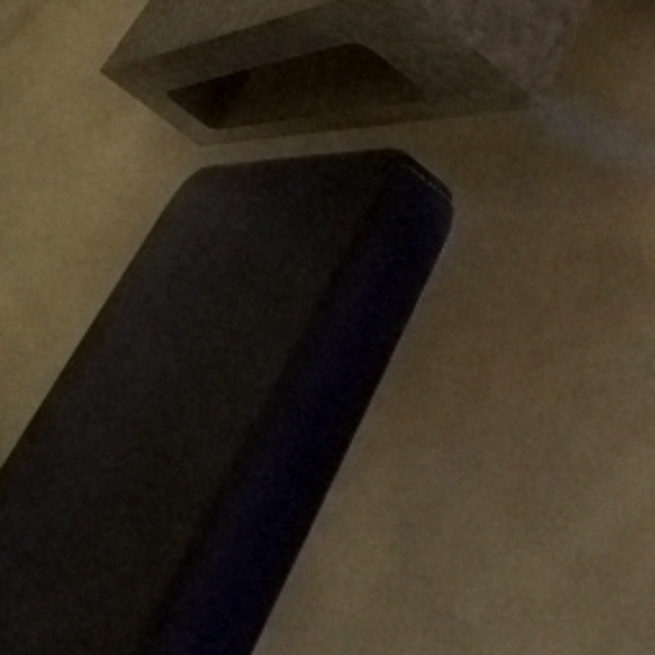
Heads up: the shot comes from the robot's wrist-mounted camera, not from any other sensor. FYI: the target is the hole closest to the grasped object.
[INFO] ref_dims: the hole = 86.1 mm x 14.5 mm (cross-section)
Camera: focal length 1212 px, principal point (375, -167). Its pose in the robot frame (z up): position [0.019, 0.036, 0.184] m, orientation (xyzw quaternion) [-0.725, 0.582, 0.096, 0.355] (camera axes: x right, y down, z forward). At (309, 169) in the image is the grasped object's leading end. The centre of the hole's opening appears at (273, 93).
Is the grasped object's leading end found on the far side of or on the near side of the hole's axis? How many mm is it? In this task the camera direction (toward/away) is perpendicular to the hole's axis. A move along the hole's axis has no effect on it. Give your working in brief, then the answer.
Leading end at (309, 169), hole at (273, 93)
Gap along the axis ≈ 8.8 mm
Pushed straight in, it lands at (335, 125)
Its miss has a component of 5.7 px to the near side
Scale that way ≈ 1.77 px/mm
Offset = 5.7 / 1.77 = 3.2 mm
So: Near side, 3.2 mm

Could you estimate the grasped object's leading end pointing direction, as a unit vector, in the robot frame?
[0.94, 0.02, -0.33]

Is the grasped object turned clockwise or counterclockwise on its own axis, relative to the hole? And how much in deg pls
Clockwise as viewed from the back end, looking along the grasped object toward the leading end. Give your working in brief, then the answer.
Across its leading end, its midline runs from (284, 150) to (335, 189)
Matched to the hole, that would run from (283, 150) to (335, 189)
So it's rolled about 1° clockwise
So: Clockwise, 1°

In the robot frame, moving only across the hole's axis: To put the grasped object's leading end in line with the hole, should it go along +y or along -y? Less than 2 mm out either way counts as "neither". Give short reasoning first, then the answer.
Move right ≈ -12.0 mm, along [-0.22, -0.74, -0.63]
Move to the far side ≈ 3.2 mm, along [-0.25, 0.67, -0.70]
y: -12.0 × -0.74 + 3.2 × 0.67 = 11.0 mm
So: +y

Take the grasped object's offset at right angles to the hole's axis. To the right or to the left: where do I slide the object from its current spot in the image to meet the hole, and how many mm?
To the left, 12.0 mm

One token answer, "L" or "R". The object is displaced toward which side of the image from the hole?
R

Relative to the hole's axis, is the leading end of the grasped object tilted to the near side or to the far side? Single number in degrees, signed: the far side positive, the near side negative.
1

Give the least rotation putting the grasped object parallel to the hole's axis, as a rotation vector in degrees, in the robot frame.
[0, 0, -1]

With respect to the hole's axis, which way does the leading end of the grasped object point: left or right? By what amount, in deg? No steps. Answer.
Left, 1°
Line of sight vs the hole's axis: 73°
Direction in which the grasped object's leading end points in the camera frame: [0.46, -0.73, 0.51]
